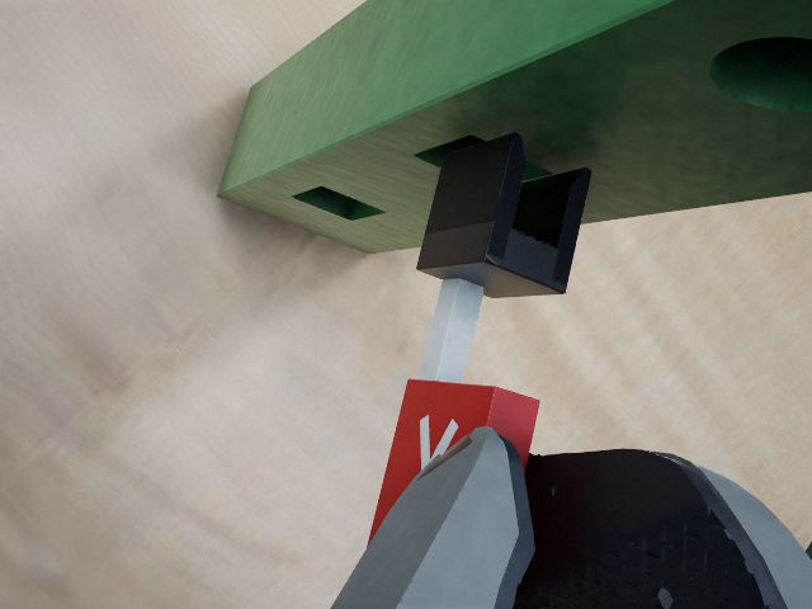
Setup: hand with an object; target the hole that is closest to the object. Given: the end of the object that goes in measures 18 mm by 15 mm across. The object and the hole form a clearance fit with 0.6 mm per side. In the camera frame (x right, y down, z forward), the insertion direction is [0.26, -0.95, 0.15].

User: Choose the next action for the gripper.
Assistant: Move the object 5 mm left and 11 mm farther from the camera. Then guide it straight in.
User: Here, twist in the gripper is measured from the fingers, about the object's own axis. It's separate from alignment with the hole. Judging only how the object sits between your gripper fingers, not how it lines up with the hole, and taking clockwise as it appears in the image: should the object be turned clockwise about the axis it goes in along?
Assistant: No
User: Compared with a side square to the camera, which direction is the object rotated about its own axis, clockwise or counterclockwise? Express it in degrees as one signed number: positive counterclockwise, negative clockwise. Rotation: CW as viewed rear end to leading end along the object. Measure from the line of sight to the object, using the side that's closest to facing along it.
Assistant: -34
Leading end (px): (516, 161)
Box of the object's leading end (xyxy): [443, 130, 593, 188]
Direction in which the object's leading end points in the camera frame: [0.24, -0.96, 0.17]
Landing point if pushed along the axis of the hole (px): (519, 149)
